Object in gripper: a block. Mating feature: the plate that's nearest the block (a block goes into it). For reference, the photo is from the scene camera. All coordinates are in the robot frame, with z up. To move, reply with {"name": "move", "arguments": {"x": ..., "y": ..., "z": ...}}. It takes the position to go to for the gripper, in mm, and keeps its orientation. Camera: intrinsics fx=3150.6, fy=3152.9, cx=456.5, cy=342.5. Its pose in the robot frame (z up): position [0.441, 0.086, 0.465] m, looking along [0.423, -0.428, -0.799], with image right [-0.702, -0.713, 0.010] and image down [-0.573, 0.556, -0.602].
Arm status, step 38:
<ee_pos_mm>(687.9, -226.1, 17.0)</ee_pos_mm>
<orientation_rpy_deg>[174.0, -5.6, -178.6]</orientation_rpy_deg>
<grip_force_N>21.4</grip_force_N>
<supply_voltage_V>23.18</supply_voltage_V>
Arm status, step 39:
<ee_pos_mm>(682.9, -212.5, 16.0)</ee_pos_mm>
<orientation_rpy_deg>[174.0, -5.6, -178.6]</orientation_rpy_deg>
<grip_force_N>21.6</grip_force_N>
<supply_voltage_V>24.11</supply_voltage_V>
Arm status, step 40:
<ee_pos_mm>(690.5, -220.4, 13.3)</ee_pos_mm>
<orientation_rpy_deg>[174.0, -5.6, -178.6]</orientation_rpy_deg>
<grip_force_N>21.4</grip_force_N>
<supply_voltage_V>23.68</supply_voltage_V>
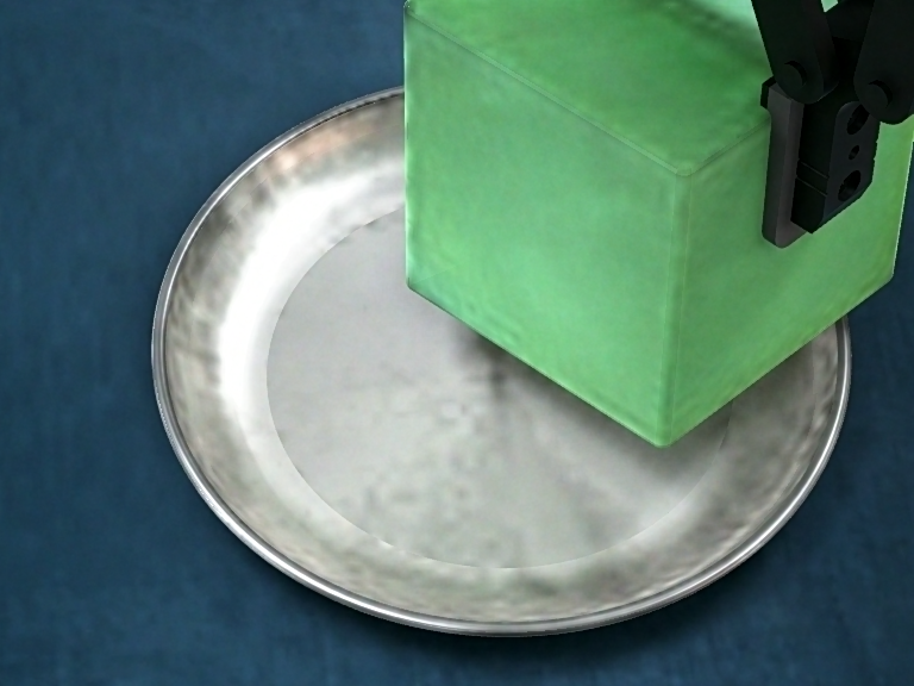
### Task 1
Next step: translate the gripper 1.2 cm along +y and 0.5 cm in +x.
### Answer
{"name": "move", "arguments": {"x": 695.5, "y": -208.4, "z": 13.3}}

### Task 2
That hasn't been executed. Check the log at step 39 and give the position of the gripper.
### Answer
(682.9, -212.5, 16.0)

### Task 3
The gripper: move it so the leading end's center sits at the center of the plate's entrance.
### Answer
{"name": "move", "arguments": {"x": 705.7, "y": -194.4, "z": 6.3}}

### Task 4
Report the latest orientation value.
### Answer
[174.0, -5.6, -178.6]
